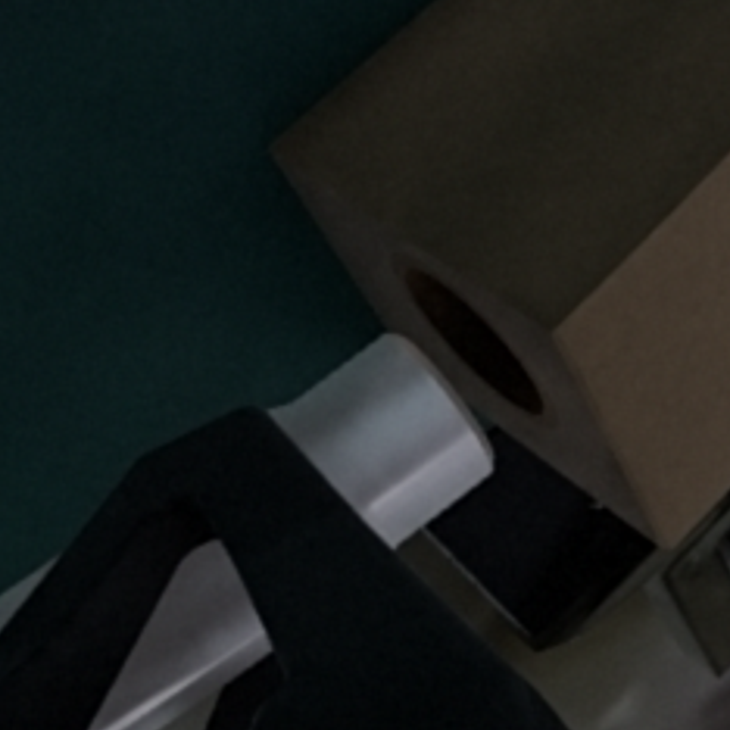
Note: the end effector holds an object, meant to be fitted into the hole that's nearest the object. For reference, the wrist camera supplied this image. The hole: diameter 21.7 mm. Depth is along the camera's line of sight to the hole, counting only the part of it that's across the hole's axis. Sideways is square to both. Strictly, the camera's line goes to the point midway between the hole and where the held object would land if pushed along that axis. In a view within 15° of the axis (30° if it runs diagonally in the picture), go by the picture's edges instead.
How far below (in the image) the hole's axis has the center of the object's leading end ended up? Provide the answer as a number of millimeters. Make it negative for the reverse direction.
2
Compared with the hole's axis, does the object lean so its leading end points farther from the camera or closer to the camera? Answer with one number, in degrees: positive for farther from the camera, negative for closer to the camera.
-2
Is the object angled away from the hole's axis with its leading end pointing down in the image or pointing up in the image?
Down
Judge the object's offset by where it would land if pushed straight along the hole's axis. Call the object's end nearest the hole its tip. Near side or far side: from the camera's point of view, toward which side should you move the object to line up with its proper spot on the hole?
Far side
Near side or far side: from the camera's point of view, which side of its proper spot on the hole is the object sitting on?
Near side
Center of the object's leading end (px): (445, 397)
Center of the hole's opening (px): (473, 342)
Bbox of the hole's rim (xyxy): [404, 267, 544, 415]
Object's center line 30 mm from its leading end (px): (207, 573)
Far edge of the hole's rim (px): (459, 356)
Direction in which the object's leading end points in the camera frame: [0.81, -0.57, 0.13]
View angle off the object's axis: 82°
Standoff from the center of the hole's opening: 8 mm
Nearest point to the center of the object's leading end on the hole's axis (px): (422, 389)
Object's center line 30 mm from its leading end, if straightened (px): (225, 596)
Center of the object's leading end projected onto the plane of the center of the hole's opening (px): (497, 348)
